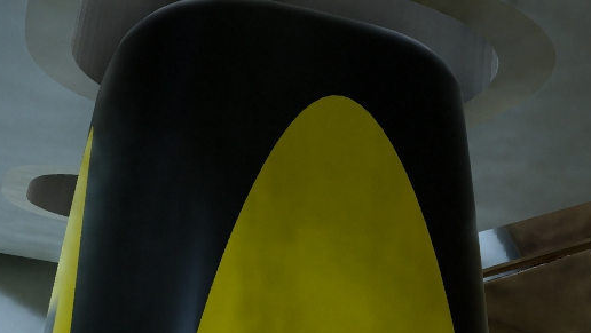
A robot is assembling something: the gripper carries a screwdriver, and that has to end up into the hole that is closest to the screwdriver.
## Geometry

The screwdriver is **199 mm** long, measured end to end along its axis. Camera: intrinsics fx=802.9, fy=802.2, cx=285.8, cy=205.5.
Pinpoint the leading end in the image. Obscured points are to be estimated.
[275, 60]
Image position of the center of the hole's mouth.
[273, 70]
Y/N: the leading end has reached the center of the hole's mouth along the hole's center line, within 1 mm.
Yes
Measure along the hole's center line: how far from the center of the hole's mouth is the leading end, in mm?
0.2 mm
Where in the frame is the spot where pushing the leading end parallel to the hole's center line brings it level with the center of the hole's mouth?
[275, 57]
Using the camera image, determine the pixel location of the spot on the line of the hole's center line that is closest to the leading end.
[273, 72]
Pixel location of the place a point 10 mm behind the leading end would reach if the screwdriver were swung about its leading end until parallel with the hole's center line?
[255, 204]
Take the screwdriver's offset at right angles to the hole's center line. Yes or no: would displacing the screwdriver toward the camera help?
No
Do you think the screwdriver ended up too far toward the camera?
Yes
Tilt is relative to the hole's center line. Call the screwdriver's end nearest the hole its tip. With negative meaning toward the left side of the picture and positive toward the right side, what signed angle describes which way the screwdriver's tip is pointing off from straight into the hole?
-4°
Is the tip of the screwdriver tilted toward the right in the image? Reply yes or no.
no
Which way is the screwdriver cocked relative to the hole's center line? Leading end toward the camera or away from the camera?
Away
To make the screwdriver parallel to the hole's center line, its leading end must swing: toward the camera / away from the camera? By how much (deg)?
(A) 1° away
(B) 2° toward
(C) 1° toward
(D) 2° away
B
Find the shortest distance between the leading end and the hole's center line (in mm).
2.0 mm
